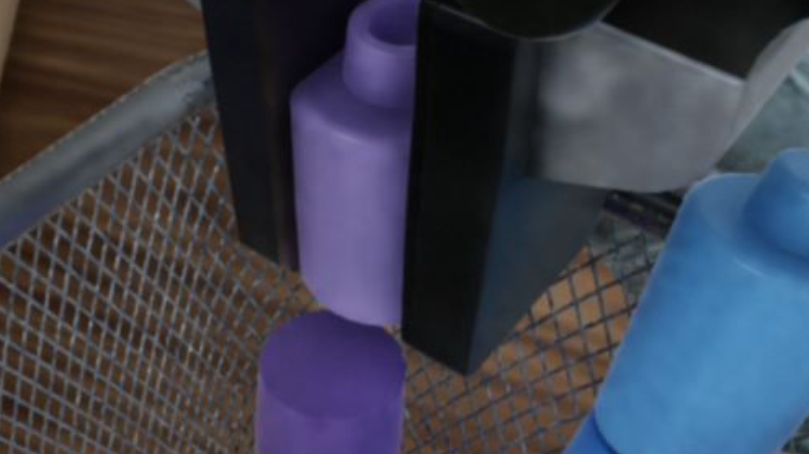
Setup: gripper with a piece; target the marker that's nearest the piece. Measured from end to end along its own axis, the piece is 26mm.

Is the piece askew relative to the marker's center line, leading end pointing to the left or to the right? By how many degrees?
Right, 1°

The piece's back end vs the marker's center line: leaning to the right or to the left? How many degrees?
Left, 1°

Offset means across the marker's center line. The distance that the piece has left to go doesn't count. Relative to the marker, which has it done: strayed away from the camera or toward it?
away
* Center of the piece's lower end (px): [381, 268]
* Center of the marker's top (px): [332, 362]
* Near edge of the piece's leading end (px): [375, 329]
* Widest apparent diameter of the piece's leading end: 167 px
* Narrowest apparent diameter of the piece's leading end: 117 px
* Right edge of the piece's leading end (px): [466, 275]
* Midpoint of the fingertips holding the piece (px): [412, 241]
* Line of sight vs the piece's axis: 46°
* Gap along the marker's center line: 12.7 mm
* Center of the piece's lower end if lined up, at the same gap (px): [340, 277]
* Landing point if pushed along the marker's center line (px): [369, 354]
